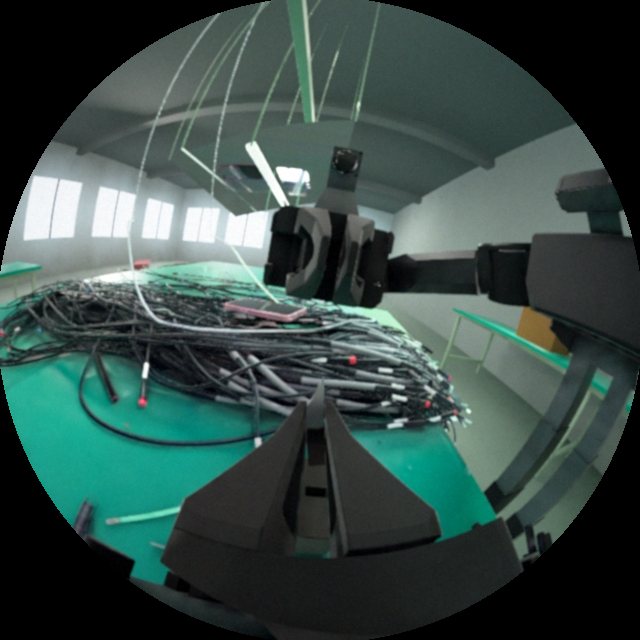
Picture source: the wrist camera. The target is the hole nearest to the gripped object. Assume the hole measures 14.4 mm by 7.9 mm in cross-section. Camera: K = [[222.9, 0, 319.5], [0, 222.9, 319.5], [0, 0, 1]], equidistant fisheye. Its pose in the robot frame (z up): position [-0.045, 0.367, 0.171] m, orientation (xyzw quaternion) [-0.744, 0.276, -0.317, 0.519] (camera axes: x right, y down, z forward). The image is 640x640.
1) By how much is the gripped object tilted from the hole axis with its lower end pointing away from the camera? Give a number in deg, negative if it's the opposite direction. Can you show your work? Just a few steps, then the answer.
Lower end at (317, 464)
50 mm back along its center line: (315, 401)
If it were straight, that would be at (336, 399)
The difference has a component of 6.6 px nearer to the camera
At about 1.25 px/mm, that's 6.6 / 1.25 = 5.3 mm
Its tail end leans asin(5.3 / 50) = 6° that way, so its lower end points further from the camera
Answer: +6

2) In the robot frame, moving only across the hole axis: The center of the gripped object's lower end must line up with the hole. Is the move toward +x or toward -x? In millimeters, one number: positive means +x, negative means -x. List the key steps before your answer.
Move to the right ≈ 5.4 mm, along [0.45, -0.89, 0.00]
Move further from the camera ≈ -5.5 mm, along [0.89, 0.45, 0.00]
x: 5.4 × 0.45 + -5.5 × 0.89 = -2.5 mm
Answer: -2.5

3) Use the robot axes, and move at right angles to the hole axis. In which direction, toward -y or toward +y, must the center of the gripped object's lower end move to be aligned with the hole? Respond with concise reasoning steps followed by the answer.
Move to the right ≈ 5.4 mm, along [0.45, -0.89, 0.00]
Move further from the camera ≈ -5.5 mm, along [0.89, 0.45, 0.00]
y: 5.4 × -0.89 + -5.5 × 0.45 = -7.3 mm
Answer: -y

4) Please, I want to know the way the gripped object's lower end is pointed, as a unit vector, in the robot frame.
[0.17, -0.10, -0.98]

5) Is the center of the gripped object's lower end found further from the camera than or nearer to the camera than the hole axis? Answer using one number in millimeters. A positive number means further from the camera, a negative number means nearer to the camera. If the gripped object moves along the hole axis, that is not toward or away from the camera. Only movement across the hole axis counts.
+5.5

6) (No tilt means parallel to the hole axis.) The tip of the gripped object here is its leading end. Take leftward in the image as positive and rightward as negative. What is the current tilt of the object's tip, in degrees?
-10°

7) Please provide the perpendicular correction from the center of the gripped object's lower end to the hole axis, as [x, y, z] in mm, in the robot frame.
[-2.4, -7.3, 0.0]

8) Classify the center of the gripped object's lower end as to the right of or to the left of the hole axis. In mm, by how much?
Left, 5.4 mm

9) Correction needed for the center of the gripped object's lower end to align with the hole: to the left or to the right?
Right

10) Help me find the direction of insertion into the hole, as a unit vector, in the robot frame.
[0.00, 0.00, -1.00]

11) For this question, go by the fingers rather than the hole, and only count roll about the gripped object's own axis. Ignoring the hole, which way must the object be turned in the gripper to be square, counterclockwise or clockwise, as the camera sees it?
It must be turned clockwise in the gripper.

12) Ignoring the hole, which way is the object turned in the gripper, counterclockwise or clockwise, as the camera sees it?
It's turned counterclockwise in the gripper.
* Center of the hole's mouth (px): (316, 492)
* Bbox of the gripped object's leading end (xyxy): [307, 460, 326, 467]
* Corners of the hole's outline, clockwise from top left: (305, 485), (327, 488), (327, 497), (304, 495)
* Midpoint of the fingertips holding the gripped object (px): (316, 410)
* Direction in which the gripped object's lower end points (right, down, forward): [0.00, 0.95, 0.32]
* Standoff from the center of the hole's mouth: 22.9 mm
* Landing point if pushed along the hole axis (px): (310, 483)
